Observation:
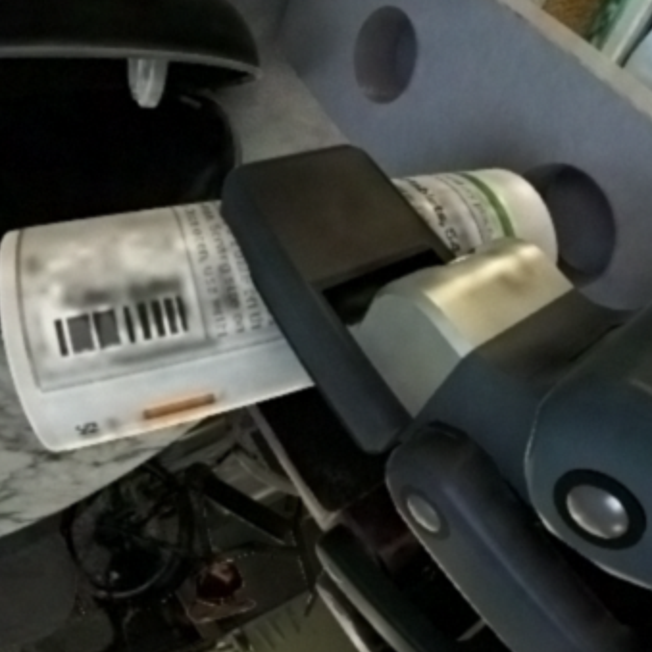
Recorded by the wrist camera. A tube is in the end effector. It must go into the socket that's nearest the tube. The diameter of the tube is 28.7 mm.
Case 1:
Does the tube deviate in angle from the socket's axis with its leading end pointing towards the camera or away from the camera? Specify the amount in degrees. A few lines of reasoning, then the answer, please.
If it were straight, the tube would be seen about 40° from end-on
It's seen about 47° from end-on
Its rear end leans 47 - 40 = 7° away from the camera, so its leading end points towards the camera
=> Towards, 7°
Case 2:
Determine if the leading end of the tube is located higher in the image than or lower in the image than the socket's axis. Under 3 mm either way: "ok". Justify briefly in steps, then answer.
Leading end at [500, 242], socket at [556, 228]
Gap along the axis ≈ 20.3 mm
Pushed straight in, it lands at [556, 225]
Its miss has a component of 2.4 px up in the image
Scale that way ≈ 4.45 px/mm
Offset = 2.4 / 4.45 = 0.5 mm
=> ok
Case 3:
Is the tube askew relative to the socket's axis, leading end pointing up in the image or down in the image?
Down
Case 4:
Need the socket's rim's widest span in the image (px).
131 px
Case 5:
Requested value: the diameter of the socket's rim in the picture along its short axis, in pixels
109 px
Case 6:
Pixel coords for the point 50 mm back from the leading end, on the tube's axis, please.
[244, 299]
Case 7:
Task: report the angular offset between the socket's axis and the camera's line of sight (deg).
34°
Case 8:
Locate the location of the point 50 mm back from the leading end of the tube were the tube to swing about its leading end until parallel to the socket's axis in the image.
[261, 309]
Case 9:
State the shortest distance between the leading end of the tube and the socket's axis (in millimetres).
0.6 mm
